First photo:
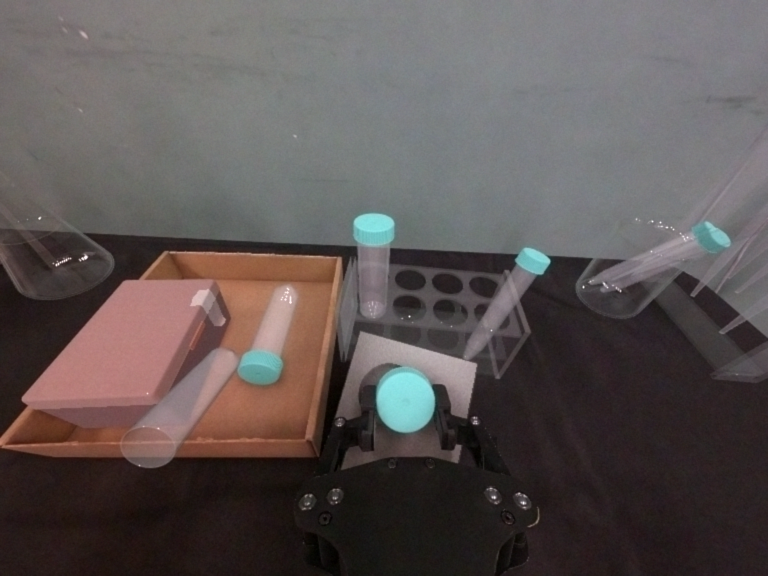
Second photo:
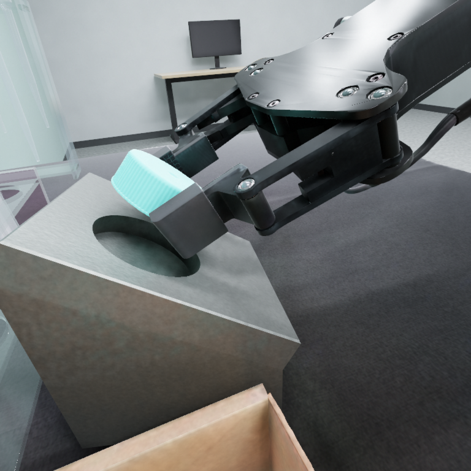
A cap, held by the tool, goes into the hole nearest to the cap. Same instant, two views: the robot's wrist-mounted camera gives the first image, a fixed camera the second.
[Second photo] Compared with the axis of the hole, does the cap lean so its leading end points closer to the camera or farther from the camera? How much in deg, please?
Closer, 1 degree
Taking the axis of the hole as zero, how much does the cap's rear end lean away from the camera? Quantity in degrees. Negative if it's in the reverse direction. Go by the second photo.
1
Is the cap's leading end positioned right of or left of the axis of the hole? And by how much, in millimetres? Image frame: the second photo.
Left, 4 mm
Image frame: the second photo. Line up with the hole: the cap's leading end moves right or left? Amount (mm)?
Right, 4 mm
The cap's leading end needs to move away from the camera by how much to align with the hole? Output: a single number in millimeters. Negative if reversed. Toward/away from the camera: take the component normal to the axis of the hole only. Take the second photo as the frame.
-8
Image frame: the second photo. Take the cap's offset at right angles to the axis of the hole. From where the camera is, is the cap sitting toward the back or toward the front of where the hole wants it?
back
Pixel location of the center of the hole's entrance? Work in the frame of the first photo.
(389, 394)
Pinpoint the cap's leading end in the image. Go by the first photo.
(404, 396)
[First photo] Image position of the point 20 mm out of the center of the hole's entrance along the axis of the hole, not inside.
(390, 400)
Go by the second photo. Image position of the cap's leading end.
(155, 203)
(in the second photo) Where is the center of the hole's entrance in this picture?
(150, 243)
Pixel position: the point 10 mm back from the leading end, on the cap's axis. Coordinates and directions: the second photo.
(169, 181)
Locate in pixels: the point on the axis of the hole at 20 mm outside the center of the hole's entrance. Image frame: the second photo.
(172, 195)
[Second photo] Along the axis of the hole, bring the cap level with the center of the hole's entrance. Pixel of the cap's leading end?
(143, 231)
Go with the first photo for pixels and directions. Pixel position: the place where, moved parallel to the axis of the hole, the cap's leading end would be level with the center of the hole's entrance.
(402, 393)
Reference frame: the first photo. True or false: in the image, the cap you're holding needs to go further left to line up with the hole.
True
